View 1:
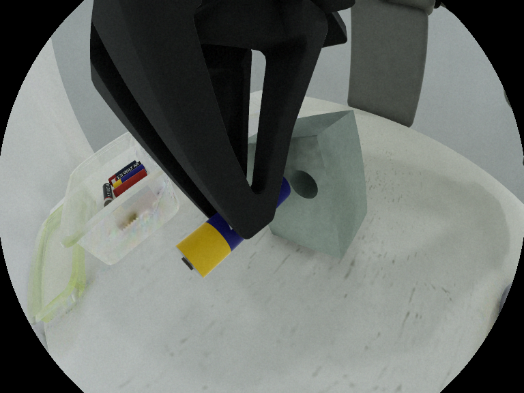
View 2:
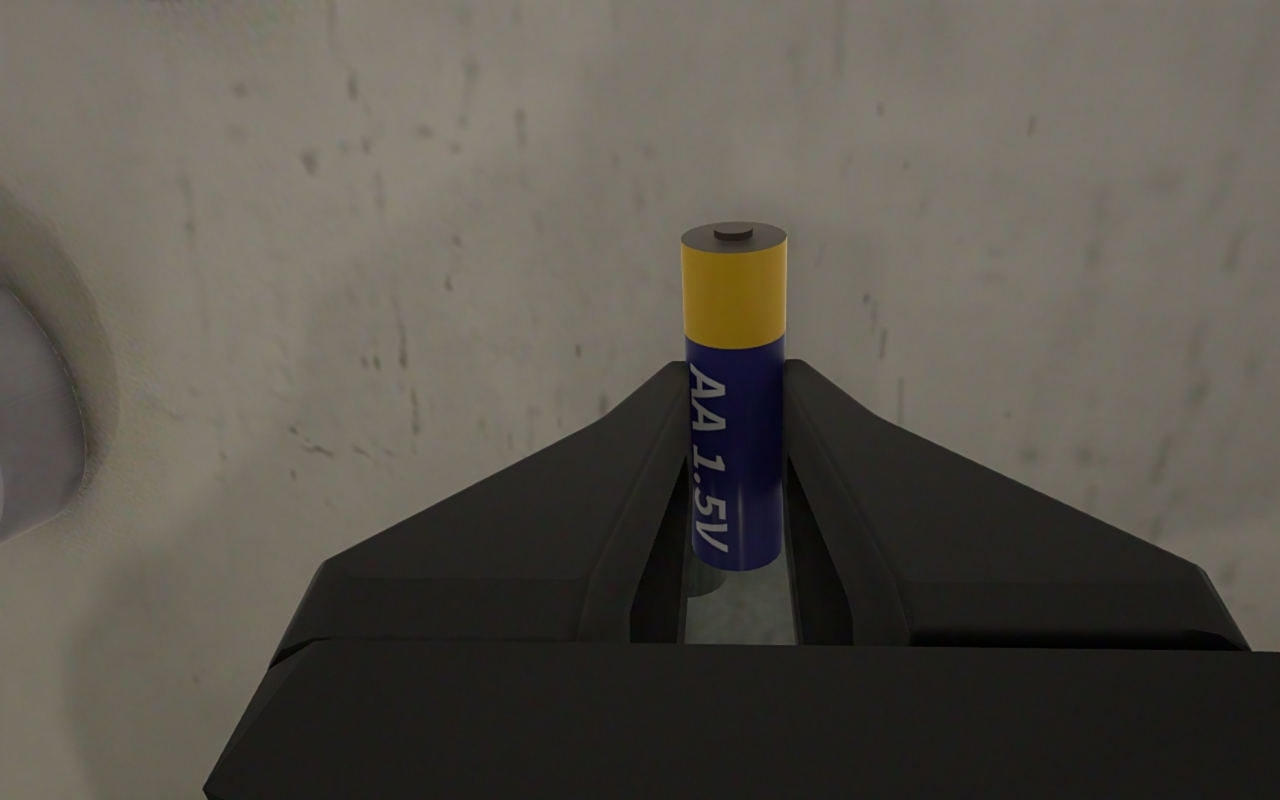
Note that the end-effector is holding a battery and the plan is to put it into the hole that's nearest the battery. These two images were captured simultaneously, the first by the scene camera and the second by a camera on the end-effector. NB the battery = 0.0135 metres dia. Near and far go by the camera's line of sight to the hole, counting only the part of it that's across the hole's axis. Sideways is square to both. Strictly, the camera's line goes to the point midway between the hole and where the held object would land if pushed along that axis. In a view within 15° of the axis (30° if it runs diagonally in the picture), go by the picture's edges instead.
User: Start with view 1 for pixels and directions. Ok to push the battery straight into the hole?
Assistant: No. Swing the battery's tail end 6° away from the camera, pivoting on its leading end. Shift the battery 7.4 mm down in the image and 4.8 mm towards the camera. Then slide it straight in.
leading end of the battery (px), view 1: x=277, y=185
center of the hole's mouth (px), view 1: x=303, y=184
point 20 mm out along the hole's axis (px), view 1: x=274, y=212
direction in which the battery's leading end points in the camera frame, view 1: [0.62, -0.53, 0.57]
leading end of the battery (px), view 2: x=737, y=545
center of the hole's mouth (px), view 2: x=680, y=569
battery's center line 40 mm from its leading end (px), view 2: x=734, y=298
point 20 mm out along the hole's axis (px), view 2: x=686, y=457
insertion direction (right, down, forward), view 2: [-0.03, 0.91, 0.41]
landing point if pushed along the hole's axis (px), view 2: x=733, y=583
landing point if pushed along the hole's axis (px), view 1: x=287, y=177
